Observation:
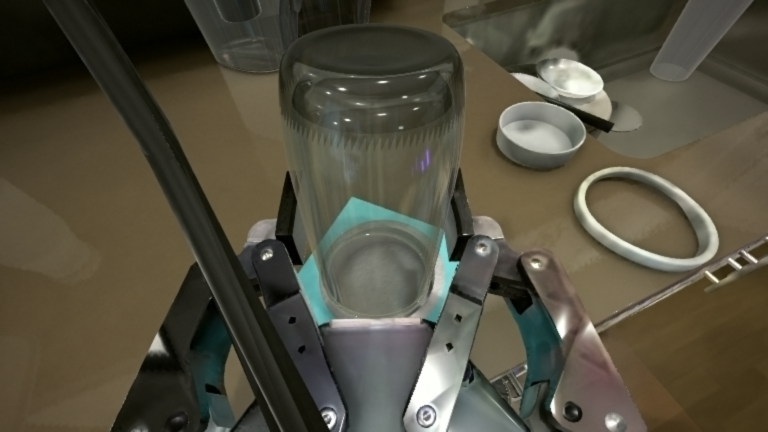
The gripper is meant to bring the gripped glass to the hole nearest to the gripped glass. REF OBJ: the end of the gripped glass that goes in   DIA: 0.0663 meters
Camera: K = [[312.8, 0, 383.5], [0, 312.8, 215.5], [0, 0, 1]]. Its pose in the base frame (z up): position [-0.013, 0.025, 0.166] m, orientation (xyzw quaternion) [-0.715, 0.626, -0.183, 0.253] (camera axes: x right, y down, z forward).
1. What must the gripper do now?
Swing the gripped glass's rear end 5° to the left and 8° nearer to the camera, pivoting on its bottom. Move the gripped glass 3.2 mm to the right and 10.7 mm further from the camera. Then guide it straight in.
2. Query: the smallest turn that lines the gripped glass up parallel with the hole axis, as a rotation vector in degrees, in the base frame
[-2, -9, 0]
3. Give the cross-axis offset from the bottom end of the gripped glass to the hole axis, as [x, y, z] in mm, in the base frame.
[11.1, 0.1, 0.0]
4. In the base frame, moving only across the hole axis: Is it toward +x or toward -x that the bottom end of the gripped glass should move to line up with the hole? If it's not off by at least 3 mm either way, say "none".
+x
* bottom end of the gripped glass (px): [376, 273]
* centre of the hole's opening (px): [381, 270]
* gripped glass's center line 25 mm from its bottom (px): [376, 246]
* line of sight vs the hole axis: 27°
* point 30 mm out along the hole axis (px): [378, 248]
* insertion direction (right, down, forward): [0.05, 0.59, 0.81]
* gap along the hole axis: 19.3 mm
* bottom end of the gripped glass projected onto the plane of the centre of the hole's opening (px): [378, 286]
